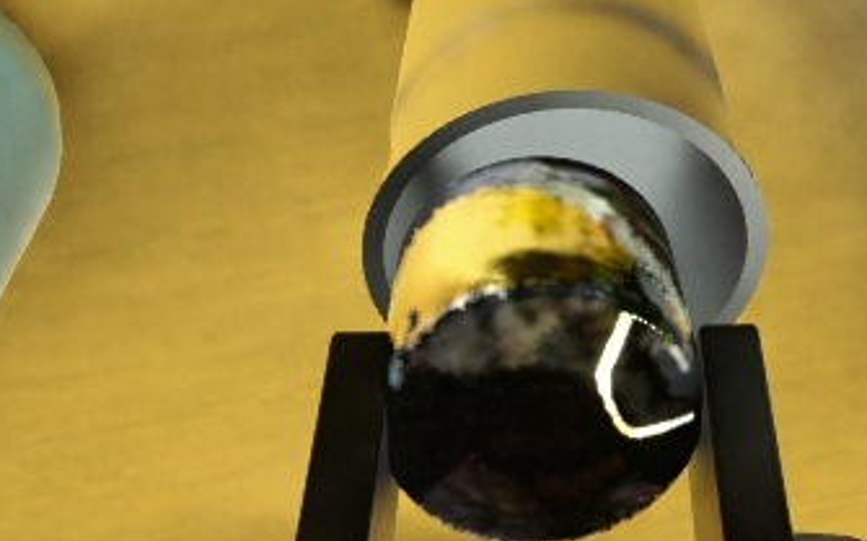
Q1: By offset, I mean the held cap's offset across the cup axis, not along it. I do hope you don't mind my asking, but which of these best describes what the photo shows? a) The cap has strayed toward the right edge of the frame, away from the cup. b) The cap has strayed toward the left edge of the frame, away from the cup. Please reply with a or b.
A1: b
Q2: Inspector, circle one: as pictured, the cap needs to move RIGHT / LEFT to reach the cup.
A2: Right
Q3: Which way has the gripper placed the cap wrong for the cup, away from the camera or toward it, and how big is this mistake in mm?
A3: Toward the camera, 3.2 mm.
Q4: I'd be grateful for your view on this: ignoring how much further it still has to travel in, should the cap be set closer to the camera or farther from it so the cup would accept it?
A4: farther
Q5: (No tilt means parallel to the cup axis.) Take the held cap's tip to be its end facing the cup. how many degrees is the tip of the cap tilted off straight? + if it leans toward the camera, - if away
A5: -9°
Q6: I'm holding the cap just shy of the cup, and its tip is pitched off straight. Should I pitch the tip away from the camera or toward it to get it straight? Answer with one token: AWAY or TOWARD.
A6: TOWARD
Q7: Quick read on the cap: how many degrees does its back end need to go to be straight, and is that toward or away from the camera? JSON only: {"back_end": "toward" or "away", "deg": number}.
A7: {"back_end": "away", "deg": 9}
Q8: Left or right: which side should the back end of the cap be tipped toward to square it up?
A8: Left
